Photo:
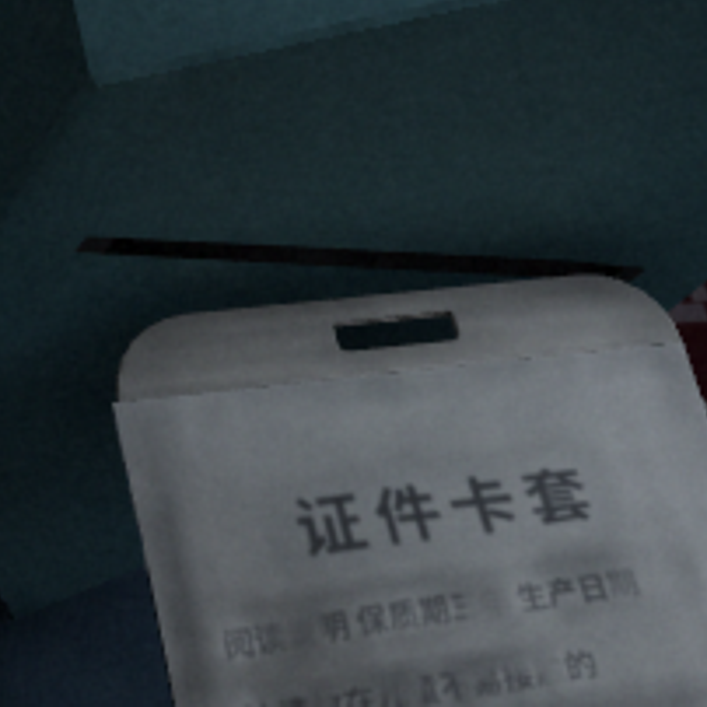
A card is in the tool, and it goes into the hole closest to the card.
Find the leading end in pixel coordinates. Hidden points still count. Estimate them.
(382, 294)
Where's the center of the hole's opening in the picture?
(379, 259)
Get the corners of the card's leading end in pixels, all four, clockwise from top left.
(144, 317), (612, 267), (609, 272), (143, 322)
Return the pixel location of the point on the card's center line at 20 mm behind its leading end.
(434, 480)
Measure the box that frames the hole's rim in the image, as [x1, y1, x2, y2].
[106, 239, 620, 278]
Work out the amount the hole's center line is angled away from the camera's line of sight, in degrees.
64
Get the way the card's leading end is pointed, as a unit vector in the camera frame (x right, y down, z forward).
[-0.18, -0.85, 0.50]
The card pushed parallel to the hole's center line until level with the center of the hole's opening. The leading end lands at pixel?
(374, 268)
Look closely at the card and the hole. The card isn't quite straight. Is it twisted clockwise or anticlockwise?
anticlockwise
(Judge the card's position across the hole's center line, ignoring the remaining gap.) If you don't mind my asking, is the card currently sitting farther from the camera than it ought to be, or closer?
farther
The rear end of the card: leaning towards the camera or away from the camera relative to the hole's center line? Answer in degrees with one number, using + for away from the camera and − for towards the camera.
-1
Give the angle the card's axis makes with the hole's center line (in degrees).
1
